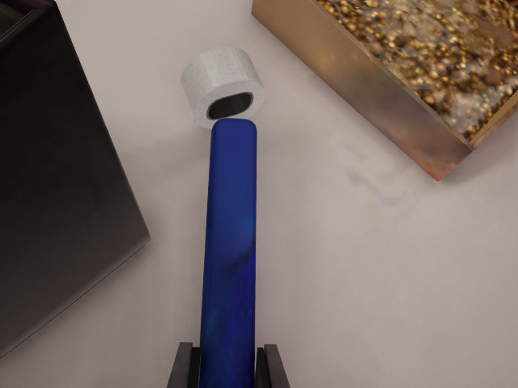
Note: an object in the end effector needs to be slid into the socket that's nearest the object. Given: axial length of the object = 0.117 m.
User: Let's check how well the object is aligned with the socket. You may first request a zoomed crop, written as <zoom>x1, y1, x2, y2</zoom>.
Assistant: <zoom>130, 20, 400, 290</zoom>
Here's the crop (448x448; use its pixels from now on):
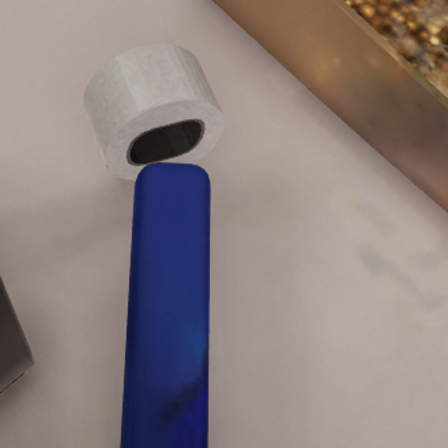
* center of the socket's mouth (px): [165, 143]
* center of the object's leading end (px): [172, 167]
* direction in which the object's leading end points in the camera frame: [0.01, -0.93, 0.36]
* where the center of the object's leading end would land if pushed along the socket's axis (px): [160, 138]

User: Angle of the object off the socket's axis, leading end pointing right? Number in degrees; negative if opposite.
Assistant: 21.6

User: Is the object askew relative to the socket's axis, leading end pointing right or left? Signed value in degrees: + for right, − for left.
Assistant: 21.6

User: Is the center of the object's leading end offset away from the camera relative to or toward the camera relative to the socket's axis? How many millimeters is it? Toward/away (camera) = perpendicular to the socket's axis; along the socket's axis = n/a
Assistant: toward, 3.0 mm

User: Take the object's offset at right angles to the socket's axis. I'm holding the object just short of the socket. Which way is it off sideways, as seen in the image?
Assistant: Left.

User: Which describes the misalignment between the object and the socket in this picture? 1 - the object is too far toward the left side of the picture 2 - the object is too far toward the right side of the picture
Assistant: 1
